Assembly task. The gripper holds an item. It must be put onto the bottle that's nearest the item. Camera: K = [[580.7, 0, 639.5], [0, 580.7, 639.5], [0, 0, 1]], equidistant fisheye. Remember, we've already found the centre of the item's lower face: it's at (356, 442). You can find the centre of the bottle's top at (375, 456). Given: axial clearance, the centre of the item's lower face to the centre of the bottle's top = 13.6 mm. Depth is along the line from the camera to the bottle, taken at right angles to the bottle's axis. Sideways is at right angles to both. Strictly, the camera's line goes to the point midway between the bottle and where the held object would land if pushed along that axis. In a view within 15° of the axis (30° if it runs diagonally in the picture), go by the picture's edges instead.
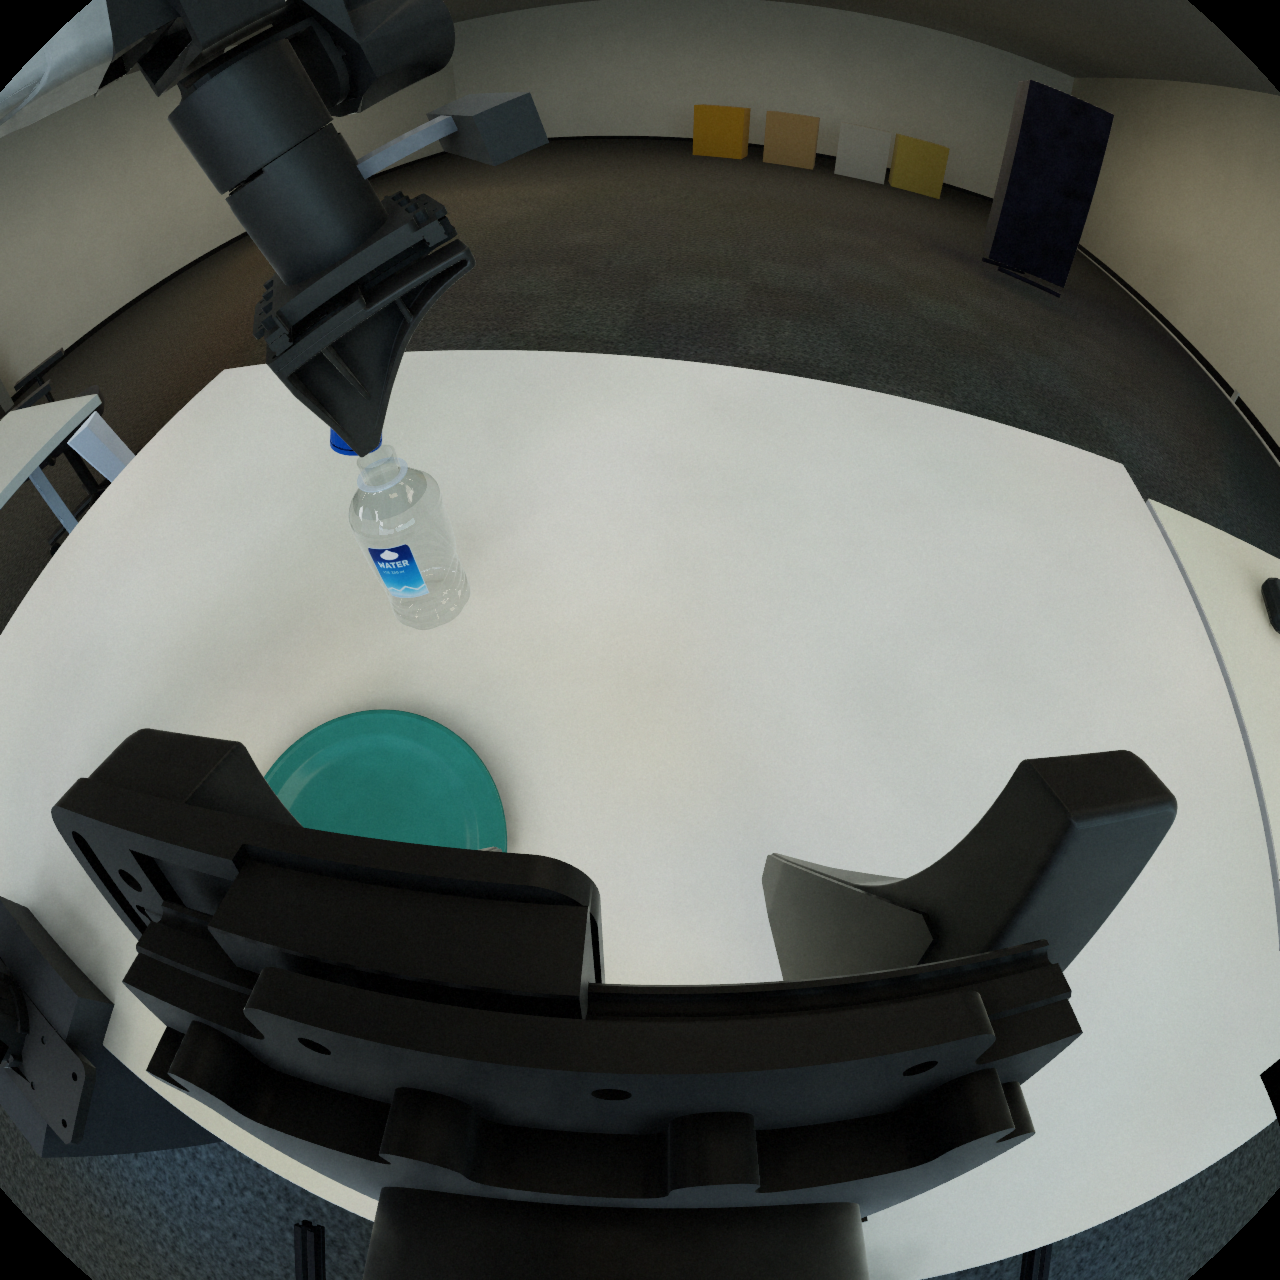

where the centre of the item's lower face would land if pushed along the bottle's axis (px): (363, 461)
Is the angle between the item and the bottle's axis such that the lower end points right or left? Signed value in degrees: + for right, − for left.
-19.2
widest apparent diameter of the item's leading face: 52 px
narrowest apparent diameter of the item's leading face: 26 px
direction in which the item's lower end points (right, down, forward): [-0.29, 0.67, 0.68]
